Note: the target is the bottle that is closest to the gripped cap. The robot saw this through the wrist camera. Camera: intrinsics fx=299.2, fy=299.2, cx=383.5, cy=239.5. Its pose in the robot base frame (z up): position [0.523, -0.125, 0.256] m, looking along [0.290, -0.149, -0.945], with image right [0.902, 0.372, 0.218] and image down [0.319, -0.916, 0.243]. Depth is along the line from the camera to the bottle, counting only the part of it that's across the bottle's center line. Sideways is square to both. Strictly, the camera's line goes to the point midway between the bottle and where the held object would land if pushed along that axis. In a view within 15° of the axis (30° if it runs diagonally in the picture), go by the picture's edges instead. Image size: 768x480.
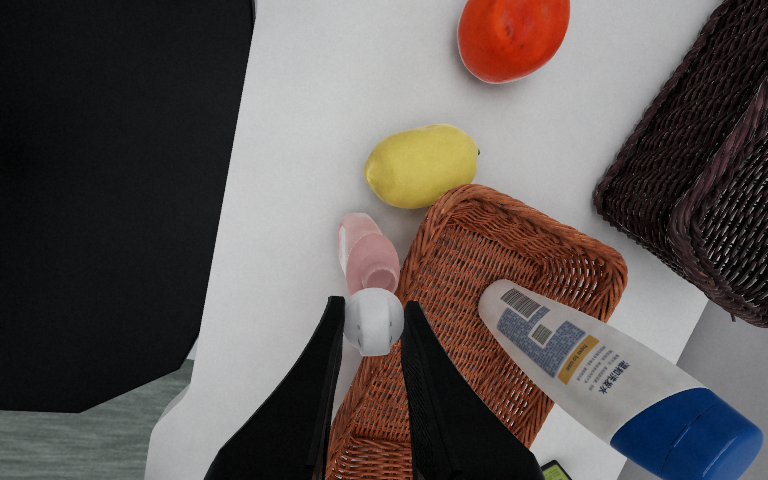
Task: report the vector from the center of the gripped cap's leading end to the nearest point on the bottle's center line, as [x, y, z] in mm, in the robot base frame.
[7.0, 7.7, 0.0]
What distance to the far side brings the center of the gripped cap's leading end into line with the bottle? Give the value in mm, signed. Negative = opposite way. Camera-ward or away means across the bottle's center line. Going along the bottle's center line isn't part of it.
-0.5
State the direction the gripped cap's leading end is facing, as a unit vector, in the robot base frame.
[0.10, 0.06, -0.99]
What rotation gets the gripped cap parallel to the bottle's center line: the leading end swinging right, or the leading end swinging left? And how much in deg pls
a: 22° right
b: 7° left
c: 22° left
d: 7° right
b
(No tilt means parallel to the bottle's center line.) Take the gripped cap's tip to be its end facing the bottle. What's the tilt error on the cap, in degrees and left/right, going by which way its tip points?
7° right
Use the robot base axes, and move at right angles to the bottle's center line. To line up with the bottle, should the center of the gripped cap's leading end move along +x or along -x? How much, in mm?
+x, 7.0 mm
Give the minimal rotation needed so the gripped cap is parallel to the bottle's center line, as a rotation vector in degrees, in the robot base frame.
[-4, 6, 0]
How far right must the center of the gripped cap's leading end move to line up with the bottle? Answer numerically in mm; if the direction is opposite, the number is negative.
10.4
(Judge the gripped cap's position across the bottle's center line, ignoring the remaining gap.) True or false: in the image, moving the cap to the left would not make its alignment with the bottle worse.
False
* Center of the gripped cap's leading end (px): (372, 315)
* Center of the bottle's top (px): (381, 283)
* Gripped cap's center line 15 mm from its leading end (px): (375, 334)
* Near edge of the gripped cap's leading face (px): (360, 289)
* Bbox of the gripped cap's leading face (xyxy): [341, 287, 403, 342]
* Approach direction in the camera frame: [-0.22, -0.24, 0.95]
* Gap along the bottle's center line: 25.3 mm
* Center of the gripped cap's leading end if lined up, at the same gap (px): (392, 304)
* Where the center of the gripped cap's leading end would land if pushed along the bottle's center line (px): (364, 292)
